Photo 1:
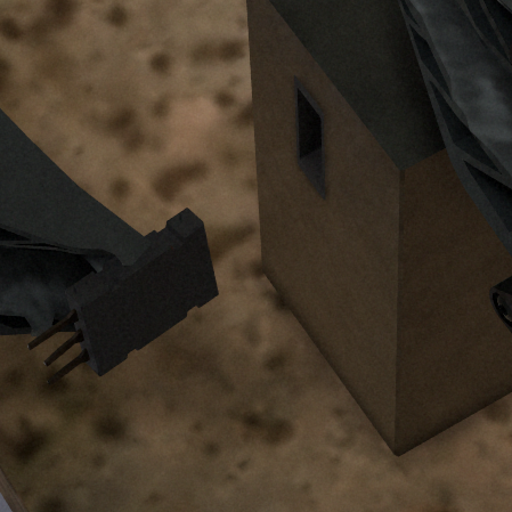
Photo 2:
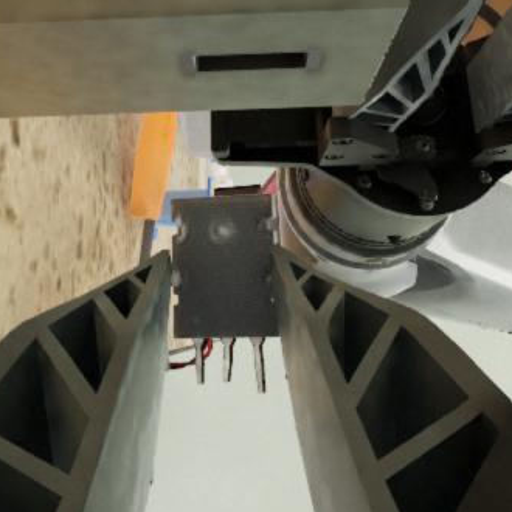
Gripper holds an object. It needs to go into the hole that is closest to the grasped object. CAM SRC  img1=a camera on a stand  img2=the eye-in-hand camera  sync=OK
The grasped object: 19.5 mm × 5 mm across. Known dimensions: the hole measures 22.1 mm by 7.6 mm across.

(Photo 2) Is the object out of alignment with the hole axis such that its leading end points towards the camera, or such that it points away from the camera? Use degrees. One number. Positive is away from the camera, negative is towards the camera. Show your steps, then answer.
If it were straight, the object would be seen about 79° from end-on
It's seen about 86° from end-on
Its rear end leans 86 - 79 = 7° away from the camera, so its leading end points towards the camera
Answer: -7
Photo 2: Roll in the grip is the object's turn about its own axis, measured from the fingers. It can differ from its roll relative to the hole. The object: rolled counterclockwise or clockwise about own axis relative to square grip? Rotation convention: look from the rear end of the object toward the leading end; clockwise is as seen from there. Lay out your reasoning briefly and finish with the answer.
Across its leading end, its midline runs from (174, 199) to (273, 193)
Square in the fingers, that would run from (172, 198) to (273, 194)
So it's rolled about 12° counterclockwise
Answer: Counterclockwise
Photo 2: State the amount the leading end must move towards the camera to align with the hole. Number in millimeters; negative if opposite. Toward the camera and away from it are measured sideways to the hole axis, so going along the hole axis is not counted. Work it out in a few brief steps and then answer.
Photo 2: leading end at (222, 196), hole at (250, 62)
Photo 1: leading end at (203, 251), hole at (310, 138)
Let g be the gap along the axis, d the offset away from photo 2's camera, and s the offset to the right in photo 2
s ≈ -6.2 mm
In photo 2 it looks 25.6 mm out along the axis: 0.92 g + 0.4 d + 0.01 s = 25.6
In photo 1 it looks 8.5 mm across the axis (down is positive): 0.87 d - 0.49 s = 8.5
Solving: g = 25.2 mm, d = 6.3 mm
Answer: 6.3
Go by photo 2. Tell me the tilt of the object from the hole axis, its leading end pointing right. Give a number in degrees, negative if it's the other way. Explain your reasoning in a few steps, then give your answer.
Leading end at (222, 196)
30 mm back along its center line: (229, 362)
If it were straight, that would be at (226, 364)
The difference has a component of 2.2 px right
At about 5.57 px/mm, that's 2.2 / 5.57 = 0.4 mm
Its rear end leans asin(0.4 / 30) = 1° that way, so its leading end points left
Answer: -1
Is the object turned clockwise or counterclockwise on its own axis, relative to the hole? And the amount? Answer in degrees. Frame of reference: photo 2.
9° counterclockwise
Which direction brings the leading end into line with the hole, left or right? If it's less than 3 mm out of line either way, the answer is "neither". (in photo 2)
Right
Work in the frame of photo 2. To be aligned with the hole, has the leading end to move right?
Yes
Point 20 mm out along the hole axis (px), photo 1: (209, 191)
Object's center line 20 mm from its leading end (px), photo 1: (109, 316)
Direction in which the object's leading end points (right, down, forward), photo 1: [0.76, -0.53, 0.38]
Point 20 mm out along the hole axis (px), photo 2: (254, 161)
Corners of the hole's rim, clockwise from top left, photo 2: (192, 56), (308, 51), (305, 67), (196, 71)
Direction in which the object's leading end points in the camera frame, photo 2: [-0.04, -0.98, 0.20]
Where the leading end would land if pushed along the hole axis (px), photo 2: (220, 75)
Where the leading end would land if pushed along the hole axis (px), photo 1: (329, 184)
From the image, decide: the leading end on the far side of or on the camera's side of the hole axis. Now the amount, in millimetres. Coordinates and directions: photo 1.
2.4 mm to the far side
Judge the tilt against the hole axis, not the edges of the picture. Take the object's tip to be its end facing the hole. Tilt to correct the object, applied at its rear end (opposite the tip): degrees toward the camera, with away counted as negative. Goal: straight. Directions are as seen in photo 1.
-4°
